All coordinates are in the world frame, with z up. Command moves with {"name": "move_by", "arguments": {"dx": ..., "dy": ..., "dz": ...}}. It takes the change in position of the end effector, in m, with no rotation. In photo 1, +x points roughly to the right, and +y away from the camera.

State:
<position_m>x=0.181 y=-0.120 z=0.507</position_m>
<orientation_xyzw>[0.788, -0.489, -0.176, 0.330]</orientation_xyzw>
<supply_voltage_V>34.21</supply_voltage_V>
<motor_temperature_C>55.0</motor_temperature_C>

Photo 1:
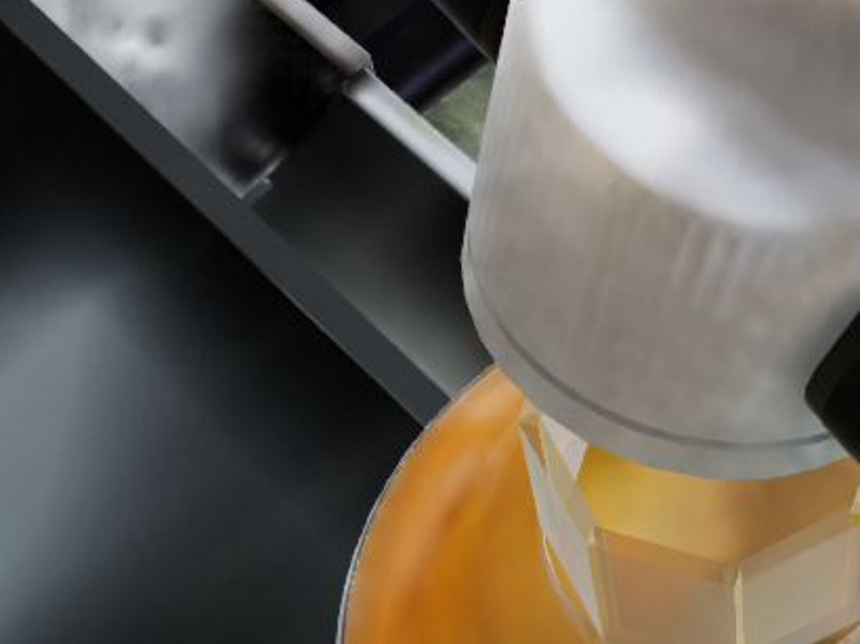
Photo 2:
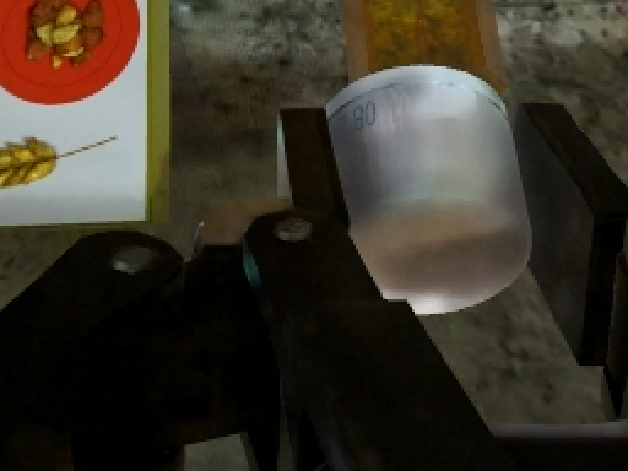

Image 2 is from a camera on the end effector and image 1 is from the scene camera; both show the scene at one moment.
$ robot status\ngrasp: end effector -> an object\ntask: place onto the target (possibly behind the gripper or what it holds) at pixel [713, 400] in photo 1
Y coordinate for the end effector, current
-0.120

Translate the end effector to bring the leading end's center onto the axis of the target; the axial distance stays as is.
{"name": "move_by", "arguments": {"dx": 0.000, "dy": -0.005, "dz": 0.000}}

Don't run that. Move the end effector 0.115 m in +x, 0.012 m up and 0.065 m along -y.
{"name": "move_by", "arguments": {"dx": 0.115, "dy": -0.065, "dz": 0.012}}
